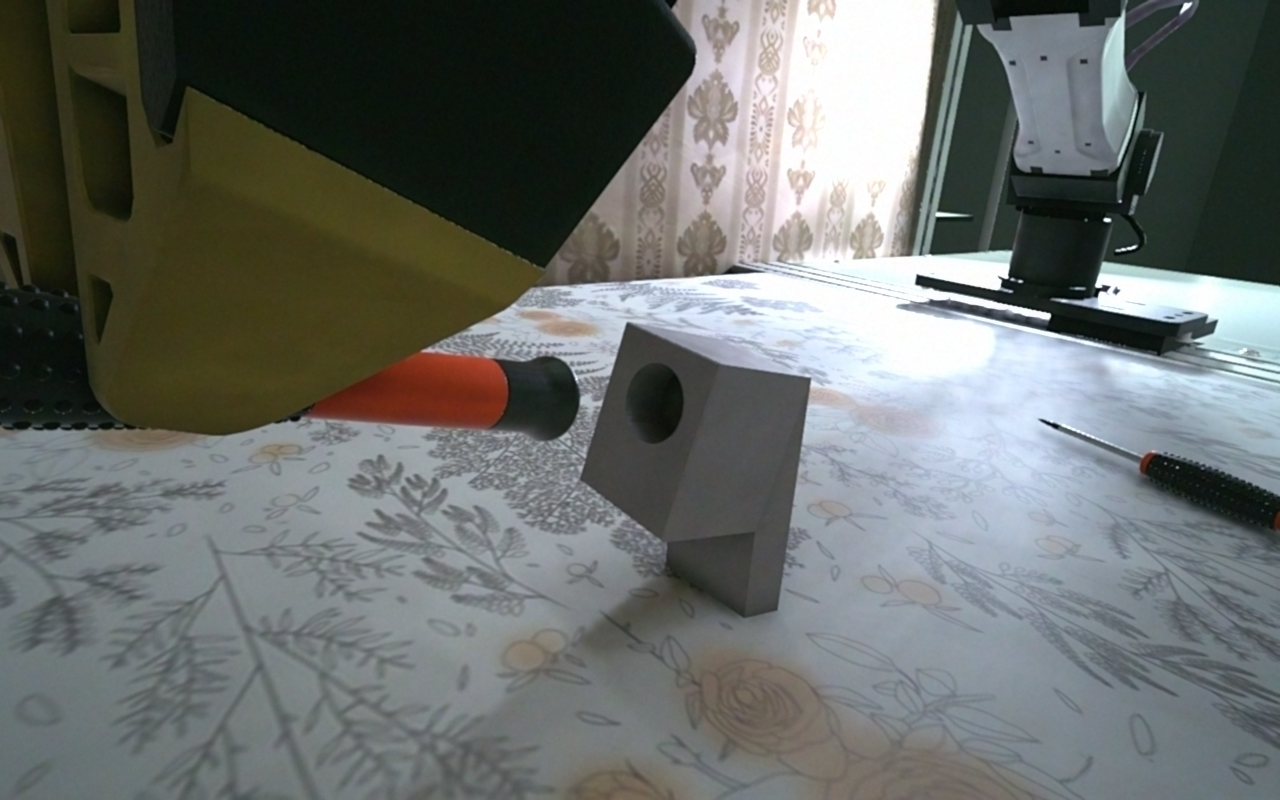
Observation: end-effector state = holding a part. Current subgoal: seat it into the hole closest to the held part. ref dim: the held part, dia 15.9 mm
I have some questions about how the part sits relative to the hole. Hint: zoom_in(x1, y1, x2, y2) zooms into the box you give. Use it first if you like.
zoom_in(270, 130, 780, 640)
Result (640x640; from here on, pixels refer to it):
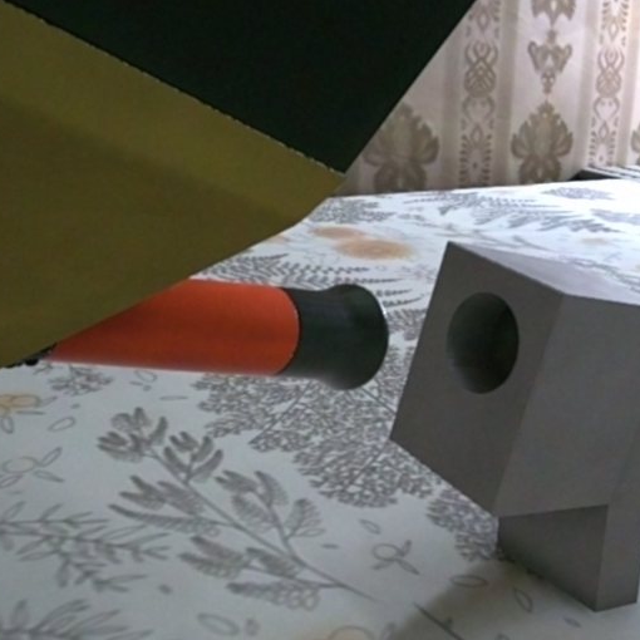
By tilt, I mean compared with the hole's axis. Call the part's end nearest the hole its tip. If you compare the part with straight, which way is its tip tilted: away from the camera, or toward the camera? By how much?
Away from the camera, 11 degrees
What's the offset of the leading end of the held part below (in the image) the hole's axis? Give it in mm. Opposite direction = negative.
0.7
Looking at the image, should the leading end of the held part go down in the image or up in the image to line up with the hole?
Up
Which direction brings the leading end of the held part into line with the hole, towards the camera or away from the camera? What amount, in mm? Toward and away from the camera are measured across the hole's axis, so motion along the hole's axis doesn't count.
Towards, 0.5 mm
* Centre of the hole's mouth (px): (481, 342)
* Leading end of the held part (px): (353, 337)
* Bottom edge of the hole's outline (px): (477, 393)
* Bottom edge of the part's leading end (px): (348, 391)
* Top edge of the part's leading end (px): (357, 284)
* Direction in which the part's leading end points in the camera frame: [0.57, 0.05, 0.82]
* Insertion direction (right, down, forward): [0.71, 0.06, 0.70]
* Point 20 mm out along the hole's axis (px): (389, 335)
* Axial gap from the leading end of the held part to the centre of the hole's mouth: 26.4 mm
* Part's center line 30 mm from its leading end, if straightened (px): (158, 323)
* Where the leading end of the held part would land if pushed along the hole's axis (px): (478, 347)
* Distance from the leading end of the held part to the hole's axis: 0.9 mm
